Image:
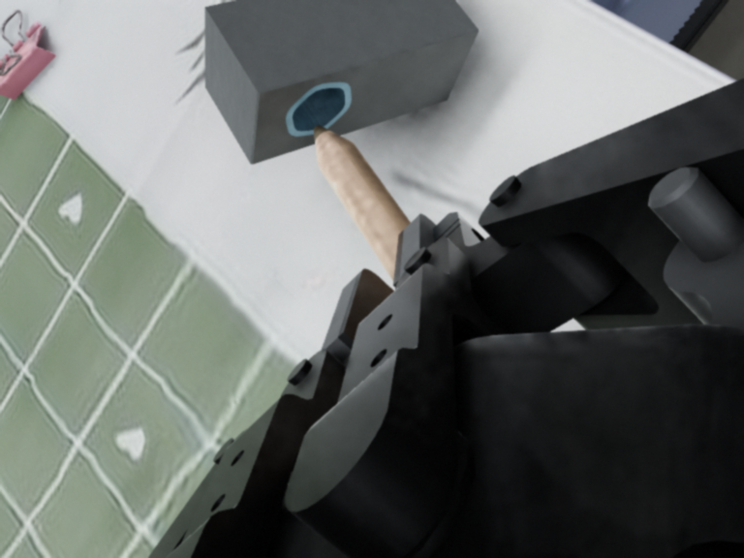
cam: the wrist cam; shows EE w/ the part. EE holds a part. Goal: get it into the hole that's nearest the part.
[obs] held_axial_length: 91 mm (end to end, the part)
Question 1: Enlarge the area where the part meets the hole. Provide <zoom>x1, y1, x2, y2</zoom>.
<zoom>210, 70, 430, 290</zoom>
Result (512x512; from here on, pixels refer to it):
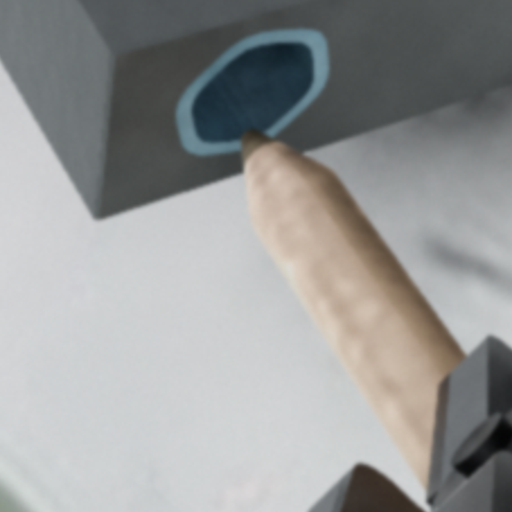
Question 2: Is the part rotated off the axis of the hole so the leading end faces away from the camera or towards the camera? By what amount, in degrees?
away, 13 deg
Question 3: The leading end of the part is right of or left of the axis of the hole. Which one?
left
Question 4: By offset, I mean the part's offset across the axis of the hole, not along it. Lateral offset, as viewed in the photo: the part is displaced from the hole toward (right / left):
Left
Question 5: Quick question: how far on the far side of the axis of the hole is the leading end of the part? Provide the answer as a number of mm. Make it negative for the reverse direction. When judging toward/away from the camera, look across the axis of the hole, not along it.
3
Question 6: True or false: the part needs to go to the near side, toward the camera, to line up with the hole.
True
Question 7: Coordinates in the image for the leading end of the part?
(250, 137)
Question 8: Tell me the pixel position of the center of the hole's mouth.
(254, 93)
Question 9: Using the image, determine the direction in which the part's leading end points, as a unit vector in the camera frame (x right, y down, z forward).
[-0.46, -0.73, 0.51]
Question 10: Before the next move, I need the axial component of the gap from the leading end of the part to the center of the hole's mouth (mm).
3 mm
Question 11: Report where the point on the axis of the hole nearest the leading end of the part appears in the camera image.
(266, 113)
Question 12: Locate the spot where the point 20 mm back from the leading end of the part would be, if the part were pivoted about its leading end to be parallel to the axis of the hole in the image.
(331, 263)
